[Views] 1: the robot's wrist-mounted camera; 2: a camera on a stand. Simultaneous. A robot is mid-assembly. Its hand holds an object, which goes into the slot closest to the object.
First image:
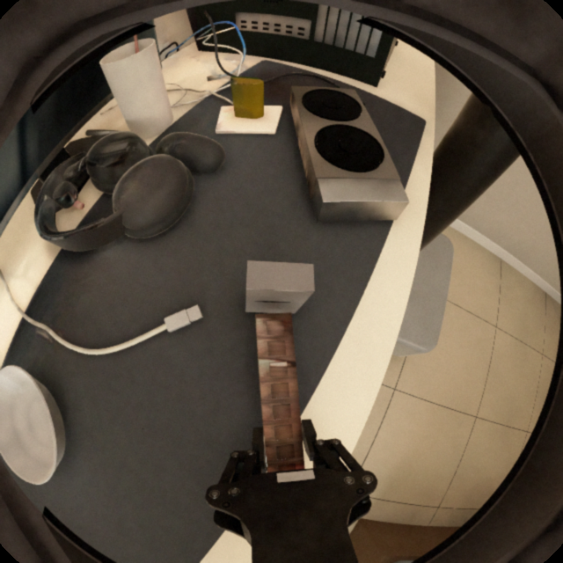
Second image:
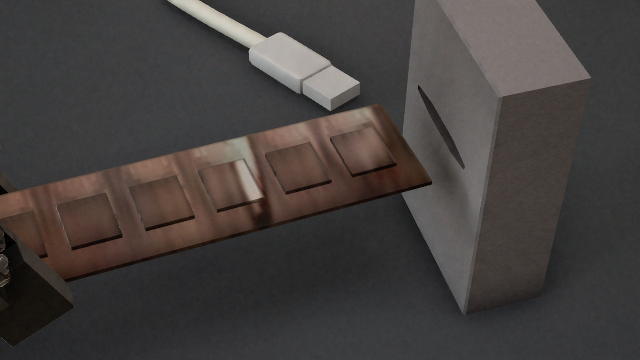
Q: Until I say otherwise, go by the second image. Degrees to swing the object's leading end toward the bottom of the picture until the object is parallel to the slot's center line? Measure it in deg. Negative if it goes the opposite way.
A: +2
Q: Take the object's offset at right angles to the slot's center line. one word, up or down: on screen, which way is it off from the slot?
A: down
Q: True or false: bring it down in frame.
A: False
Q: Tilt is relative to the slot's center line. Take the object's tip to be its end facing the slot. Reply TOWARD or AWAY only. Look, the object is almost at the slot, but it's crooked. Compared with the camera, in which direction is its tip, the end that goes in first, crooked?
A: AWAY
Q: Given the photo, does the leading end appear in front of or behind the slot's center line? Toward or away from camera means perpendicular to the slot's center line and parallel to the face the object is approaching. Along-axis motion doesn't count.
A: Behind
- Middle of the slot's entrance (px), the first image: (273, 301)
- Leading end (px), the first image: (273, 313)
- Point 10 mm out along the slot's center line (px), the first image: (273, 314)
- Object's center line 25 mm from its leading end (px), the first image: (275, 345)
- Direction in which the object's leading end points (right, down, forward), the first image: [-0.08, -0.94, 0.34]
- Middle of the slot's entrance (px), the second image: (440, 126)
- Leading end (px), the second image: (405, 142)
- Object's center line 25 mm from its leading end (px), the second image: (305, 168)
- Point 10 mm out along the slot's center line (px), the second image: (399, 134)
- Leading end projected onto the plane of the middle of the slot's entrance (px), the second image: (440, 135)
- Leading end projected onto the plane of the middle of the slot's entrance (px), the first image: (273, 302)
